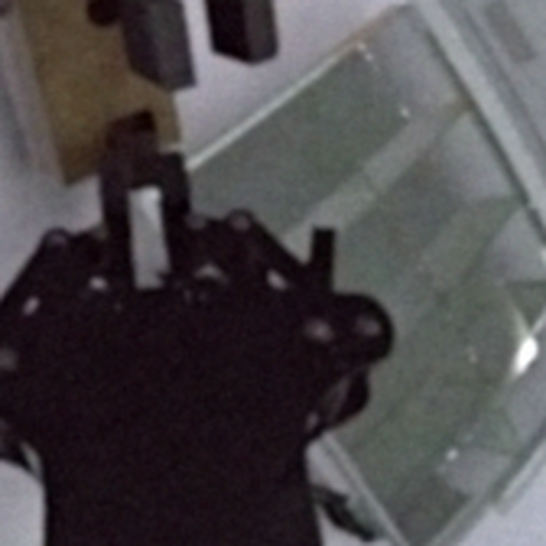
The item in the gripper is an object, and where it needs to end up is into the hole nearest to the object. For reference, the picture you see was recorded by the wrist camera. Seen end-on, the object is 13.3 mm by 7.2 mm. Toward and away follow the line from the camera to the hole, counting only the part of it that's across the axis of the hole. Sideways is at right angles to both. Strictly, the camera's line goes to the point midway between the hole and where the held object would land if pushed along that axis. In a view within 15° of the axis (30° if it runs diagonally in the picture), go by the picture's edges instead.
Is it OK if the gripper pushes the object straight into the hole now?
Not yet. Tilt the object's tail end 22° up in the image and 16° away from the camera, pivoting on its leading end. Turn it 4° counterclockwise, as seen from its tail end. Shift the object 2 mm up in the image and 2 mm away from the camera. Then slide it straight in.

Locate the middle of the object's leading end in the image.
(138, 143)

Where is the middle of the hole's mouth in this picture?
(131, 132)

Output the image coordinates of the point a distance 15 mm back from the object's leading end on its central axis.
(141, 167)

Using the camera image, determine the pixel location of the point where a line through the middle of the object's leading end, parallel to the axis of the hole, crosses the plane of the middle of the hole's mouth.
(123, 136)
